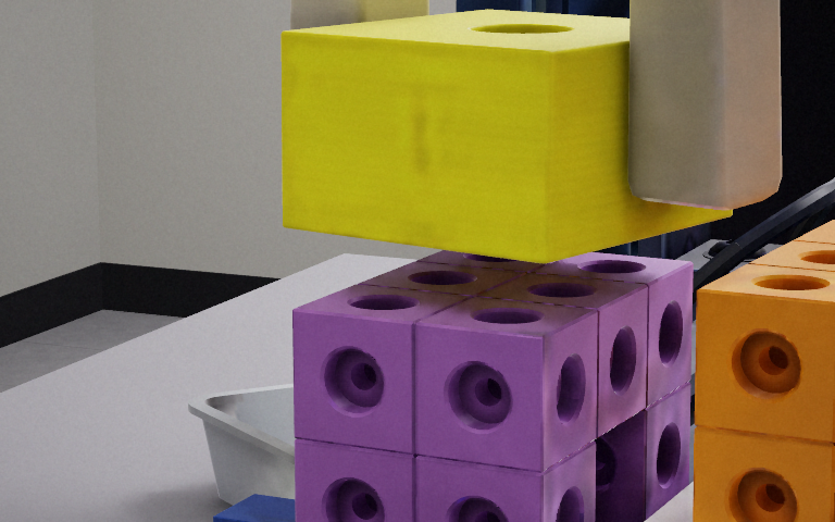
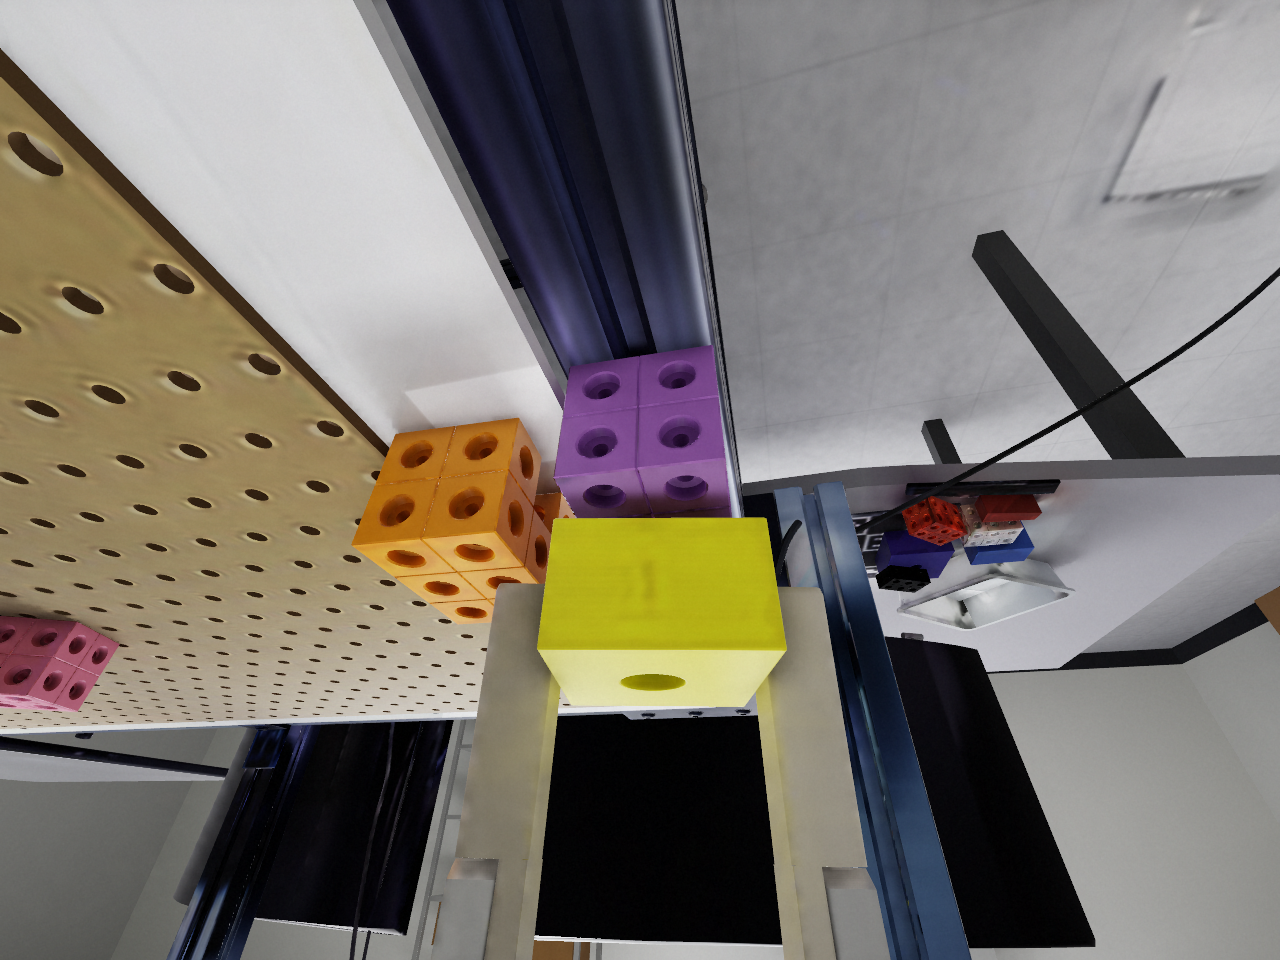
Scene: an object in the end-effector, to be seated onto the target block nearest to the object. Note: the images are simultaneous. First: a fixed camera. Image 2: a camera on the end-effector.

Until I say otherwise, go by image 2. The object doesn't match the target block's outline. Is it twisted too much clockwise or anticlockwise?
clockwise
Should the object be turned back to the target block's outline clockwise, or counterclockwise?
counterclockwise
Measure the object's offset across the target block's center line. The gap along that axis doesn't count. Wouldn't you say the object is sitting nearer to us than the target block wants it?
No
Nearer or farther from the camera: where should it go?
nearer
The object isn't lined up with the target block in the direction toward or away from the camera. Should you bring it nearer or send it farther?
Nearer
